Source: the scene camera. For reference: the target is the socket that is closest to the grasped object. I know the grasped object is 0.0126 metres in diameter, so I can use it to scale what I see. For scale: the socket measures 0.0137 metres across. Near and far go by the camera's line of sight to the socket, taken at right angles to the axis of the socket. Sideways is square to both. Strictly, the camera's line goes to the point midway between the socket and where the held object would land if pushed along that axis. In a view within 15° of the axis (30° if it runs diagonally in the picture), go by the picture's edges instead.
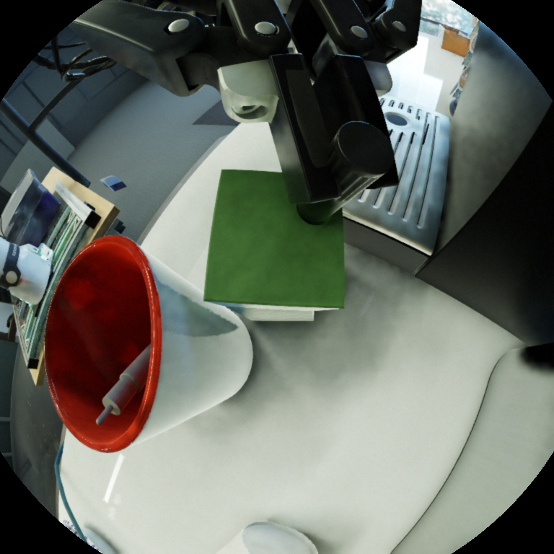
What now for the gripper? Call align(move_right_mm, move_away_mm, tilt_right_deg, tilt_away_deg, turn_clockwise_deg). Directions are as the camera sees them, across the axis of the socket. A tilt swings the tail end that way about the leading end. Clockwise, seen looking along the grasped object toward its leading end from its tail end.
align(0.3, -0.1, -5, 9, 0)
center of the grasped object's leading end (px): (315, 205)
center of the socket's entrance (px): (314, 208)
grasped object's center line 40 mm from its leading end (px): (363, 150)
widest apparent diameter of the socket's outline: 37 px
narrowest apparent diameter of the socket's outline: 31 px
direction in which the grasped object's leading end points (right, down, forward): [-0.09, -0.01, 1.00]
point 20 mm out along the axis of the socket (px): (330, 178)
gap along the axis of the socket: 1.6 mm
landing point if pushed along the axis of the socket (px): (314, 207)
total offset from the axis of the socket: 0.3 mm
